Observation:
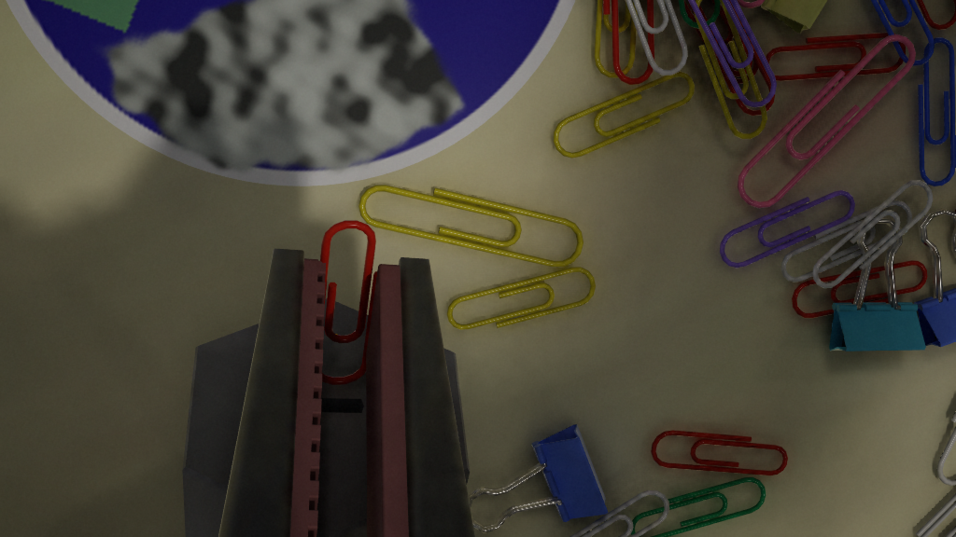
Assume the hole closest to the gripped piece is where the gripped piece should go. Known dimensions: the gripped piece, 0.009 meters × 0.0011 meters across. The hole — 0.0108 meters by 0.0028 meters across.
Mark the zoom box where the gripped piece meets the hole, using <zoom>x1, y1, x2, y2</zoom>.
<zoom>240, 190, 500, 450</zoom>
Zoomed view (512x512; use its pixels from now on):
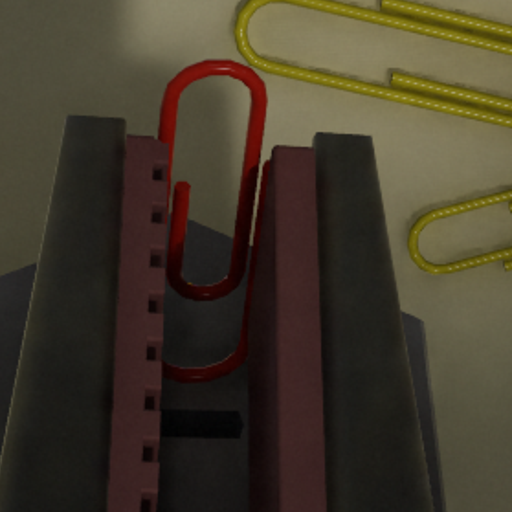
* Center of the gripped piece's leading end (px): [193, 380]
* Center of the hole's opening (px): [175, 423]
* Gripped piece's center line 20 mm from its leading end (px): [213, 200]
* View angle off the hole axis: 40°
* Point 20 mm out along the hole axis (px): [191, 244]
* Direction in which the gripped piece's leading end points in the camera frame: [-0.16, 0.73, 0.67]
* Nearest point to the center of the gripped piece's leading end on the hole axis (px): [176, 411]
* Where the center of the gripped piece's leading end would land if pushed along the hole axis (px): [192, 391]
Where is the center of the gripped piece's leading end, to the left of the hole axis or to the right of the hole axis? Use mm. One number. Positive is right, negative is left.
1.1
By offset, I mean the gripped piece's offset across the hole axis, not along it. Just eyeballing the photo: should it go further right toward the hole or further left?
It should go further left.
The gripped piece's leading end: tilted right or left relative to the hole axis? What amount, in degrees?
1° left
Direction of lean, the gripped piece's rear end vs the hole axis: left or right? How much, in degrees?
1° right
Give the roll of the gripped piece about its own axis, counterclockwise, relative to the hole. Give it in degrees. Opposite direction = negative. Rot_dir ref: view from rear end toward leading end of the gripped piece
5
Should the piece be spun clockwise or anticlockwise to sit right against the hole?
clockwise
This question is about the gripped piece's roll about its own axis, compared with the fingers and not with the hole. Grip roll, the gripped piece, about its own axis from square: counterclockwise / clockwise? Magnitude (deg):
6° counterclockwise
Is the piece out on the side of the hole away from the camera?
Yes
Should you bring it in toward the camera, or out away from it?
In toward the camera
